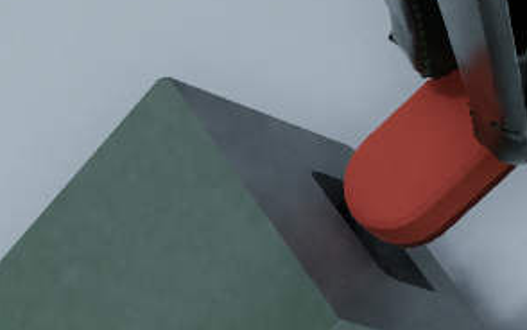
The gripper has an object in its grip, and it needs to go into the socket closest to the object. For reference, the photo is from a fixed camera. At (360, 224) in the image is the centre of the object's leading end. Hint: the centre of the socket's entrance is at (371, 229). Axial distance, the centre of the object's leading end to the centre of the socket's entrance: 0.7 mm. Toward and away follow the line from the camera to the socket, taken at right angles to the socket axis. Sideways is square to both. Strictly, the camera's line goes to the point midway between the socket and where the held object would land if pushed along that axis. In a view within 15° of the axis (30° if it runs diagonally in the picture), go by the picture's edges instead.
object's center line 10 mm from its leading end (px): (452, 138)
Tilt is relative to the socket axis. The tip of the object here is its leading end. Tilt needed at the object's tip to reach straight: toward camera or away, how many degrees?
Away, 10.4°
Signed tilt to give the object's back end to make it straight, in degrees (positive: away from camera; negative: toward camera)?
-10.4°
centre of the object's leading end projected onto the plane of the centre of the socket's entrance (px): (354, 230)
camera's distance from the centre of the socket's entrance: 20.2 cm
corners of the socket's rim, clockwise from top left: (305, 166), (357, 185), (437, 293), (385, 276)
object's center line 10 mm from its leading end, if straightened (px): (444, 135)
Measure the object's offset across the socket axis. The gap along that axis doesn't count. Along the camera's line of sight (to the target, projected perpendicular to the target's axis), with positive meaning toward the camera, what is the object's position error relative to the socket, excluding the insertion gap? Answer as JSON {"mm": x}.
{"mm": 3}
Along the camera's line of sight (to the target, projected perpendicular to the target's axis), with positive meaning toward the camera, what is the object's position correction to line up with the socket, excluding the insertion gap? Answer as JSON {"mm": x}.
{"mm": -3}
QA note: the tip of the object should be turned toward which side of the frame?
Right
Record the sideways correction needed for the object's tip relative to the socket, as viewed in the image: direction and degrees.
Right, 3.5°
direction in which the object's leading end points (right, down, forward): [-0.71, 0.68, 0.20]
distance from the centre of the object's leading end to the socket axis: 3 mm
